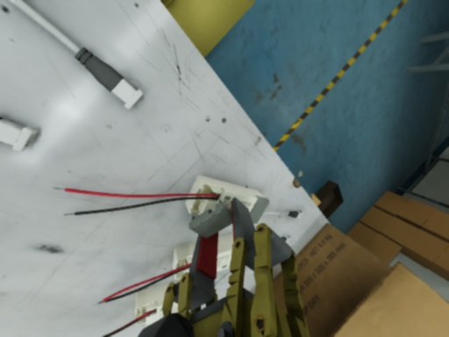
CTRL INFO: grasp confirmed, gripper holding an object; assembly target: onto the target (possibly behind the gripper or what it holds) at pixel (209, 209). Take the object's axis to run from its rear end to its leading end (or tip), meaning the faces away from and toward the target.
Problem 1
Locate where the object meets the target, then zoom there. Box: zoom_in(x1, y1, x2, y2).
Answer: zoom_in(160, 160, 260, 260)
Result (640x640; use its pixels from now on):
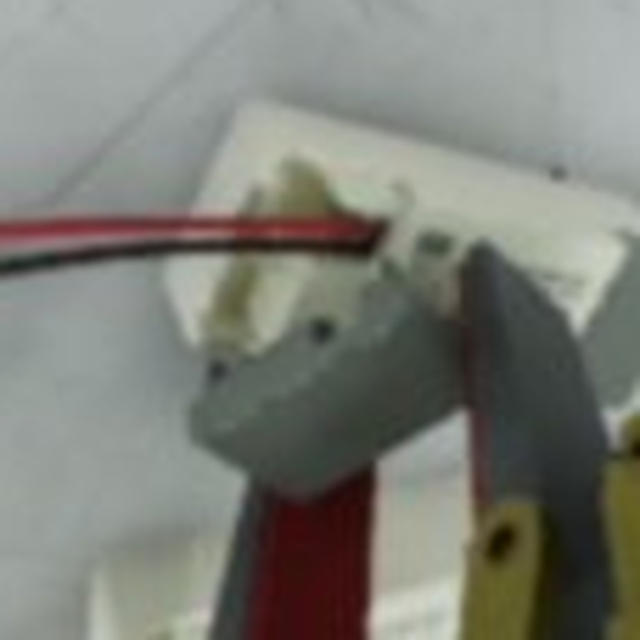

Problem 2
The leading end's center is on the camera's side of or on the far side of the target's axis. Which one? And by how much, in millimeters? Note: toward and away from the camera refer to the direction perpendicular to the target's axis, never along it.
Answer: 2.5 mm to the camera's side

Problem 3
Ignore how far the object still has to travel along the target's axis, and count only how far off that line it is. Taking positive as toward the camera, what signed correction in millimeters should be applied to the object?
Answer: -2.5 mm
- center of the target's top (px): (321, 315)

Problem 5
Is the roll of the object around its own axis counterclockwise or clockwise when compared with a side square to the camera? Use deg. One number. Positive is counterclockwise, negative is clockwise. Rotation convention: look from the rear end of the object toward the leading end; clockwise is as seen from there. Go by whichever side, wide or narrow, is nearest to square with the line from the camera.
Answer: 31.3
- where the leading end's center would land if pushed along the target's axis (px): (318, 305)

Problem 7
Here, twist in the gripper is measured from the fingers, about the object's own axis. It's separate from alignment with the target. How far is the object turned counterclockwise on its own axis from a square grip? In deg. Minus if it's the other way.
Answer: -8.4

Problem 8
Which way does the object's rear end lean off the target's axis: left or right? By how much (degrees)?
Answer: 16.6° left

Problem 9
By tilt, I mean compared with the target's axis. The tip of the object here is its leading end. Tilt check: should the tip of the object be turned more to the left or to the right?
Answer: left
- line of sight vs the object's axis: 51.2°
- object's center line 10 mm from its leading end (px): (343, 385)
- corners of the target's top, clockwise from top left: (312, 262), (375, 272), (329, 365), (266, 359)
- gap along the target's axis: 8.2 mm
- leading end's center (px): (335, 335)
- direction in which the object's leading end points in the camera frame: [-0.18, -0.57, 0.80]

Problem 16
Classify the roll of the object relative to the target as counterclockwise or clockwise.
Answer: clockwise

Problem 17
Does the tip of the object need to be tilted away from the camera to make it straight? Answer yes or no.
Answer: yes

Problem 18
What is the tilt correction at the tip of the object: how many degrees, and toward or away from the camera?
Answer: 3.5° away from the camera
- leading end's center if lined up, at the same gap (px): (338, 346)
